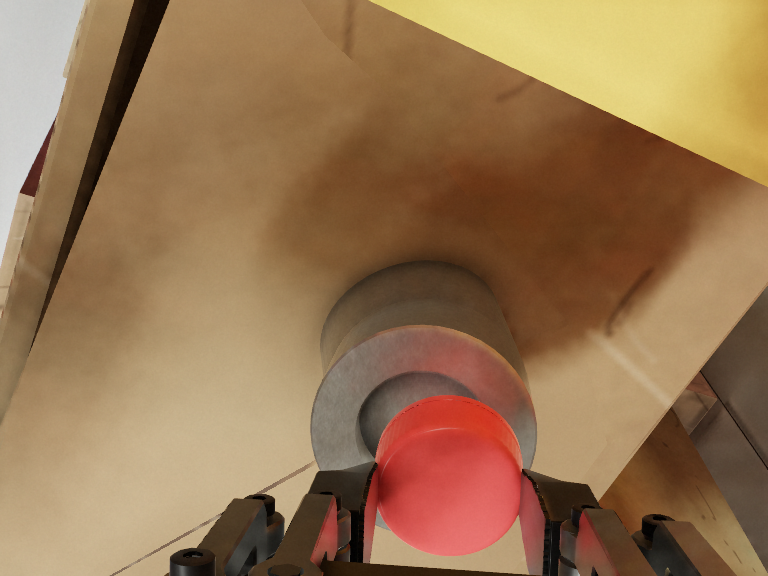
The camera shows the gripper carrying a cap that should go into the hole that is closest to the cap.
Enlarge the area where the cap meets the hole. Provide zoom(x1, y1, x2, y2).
zoom(250, 266, 560, 576)
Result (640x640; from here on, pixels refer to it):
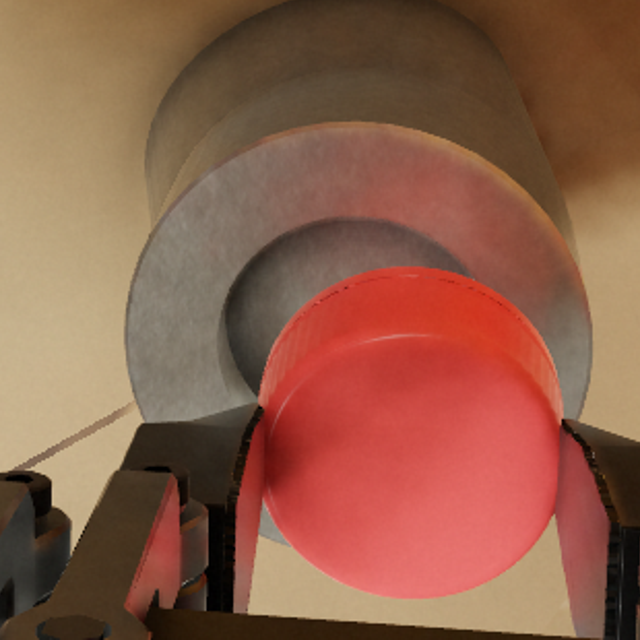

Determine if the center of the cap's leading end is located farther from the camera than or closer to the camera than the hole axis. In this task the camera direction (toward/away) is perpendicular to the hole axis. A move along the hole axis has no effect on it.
closer

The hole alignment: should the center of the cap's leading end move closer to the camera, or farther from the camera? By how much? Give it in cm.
farther, 0.57 cm

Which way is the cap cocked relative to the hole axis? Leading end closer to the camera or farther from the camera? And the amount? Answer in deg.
closer, 2.6°

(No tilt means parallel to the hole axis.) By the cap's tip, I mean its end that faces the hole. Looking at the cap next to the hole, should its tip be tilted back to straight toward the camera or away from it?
Its tip should be tilted back away from the camera.

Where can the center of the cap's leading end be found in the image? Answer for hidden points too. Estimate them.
(409, 403)

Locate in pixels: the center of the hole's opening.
(355, 348)

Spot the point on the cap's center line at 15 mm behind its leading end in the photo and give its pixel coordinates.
(409, 459)

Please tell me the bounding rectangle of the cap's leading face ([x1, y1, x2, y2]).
[261, 265, 560, 534]

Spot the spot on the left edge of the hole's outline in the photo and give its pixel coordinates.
(217, 335)

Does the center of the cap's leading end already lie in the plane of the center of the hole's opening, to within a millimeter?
no

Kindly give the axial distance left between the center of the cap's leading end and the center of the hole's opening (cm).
2.96 cm

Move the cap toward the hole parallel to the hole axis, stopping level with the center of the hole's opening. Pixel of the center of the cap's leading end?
(413, 317)

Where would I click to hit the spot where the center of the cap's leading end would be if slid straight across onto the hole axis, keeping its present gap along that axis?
(345, 436)

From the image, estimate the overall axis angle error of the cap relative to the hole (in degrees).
2.7°
